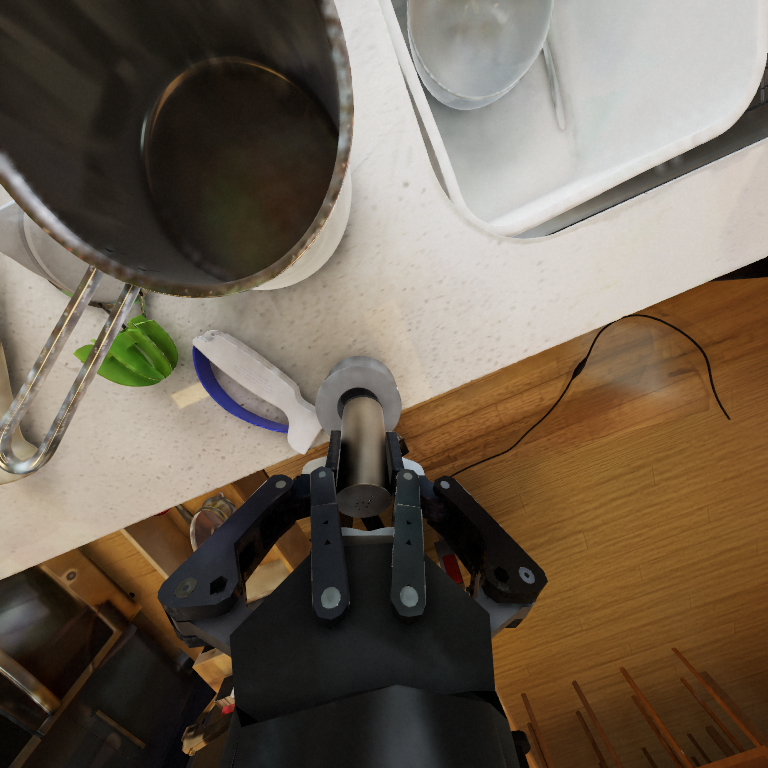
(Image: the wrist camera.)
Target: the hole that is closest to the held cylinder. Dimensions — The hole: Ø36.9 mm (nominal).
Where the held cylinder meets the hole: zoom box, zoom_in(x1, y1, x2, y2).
zoom_in(240, 340, 420, 520)
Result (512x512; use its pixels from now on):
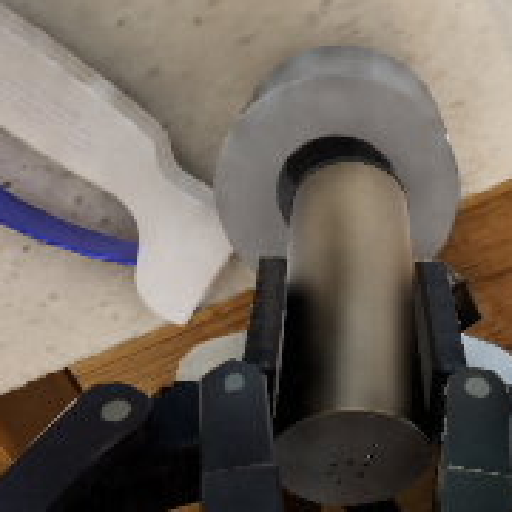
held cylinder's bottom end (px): (349, 203)
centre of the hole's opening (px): (337, 193)
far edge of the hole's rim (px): (332, 250)
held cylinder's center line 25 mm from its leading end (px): (350, 265)
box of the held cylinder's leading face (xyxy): [292, 156, 407, 246]
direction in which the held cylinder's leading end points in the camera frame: [-0.07, -0.55, 0.83]
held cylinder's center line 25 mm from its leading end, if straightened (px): (347, 240)
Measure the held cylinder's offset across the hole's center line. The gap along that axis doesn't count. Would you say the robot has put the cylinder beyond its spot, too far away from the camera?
No
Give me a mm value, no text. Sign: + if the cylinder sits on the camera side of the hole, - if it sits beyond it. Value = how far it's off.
1.8
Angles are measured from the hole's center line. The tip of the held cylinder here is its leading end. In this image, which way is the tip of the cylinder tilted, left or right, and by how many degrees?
Left, 3 degrees
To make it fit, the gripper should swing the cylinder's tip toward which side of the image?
Right
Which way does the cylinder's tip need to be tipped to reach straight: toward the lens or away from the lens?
Away from the lens, by 17°.
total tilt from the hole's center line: 18°
